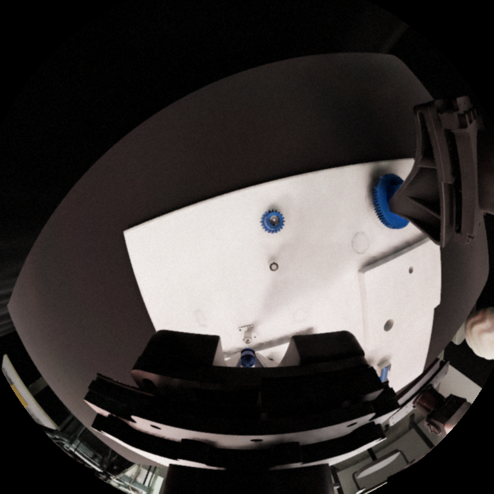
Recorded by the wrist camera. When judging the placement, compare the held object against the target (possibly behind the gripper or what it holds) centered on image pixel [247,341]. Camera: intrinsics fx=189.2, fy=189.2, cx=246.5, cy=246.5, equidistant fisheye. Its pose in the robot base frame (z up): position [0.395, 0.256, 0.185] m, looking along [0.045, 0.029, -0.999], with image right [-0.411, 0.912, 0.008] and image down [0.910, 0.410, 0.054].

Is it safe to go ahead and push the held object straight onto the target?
No. Tilt the held object's rear end 12° to the far side, pivoting on its leading end. Move the held object 0.5 mm right and 3.7 mm to the near side. Then slide it straight on.
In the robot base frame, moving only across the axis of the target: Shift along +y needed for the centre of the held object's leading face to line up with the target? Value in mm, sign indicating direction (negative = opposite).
-1.1
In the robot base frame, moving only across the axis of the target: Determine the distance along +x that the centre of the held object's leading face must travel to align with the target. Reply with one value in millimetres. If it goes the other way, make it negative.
-3.5
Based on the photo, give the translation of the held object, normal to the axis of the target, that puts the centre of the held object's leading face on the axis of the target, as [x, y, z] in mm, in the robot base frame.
[-3.5, -1.1, 0.0]
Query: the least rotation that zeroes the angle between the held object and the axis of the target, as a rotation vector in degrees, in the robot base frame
[-5, 11, 0]
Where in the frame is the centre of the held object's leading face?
(247, 354)
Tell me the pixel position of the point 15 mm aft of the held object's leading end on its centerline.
(247, 361)
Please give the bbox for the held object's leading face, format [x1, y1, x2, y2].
[239, 347, 255, 361]
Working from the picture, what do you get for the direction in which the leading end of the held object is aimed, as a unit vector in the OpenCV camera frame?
[-0.01, 0.15, 0.99]
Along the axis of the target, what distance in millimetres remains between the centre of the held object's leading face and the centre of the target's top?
17.8 mm
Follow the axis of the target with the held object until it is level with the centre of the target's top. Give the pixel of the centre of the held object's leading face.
(247, 344)
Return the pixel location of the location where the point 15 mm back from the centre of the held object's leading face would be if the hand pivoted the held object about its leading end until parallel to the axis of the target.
(247, 364)
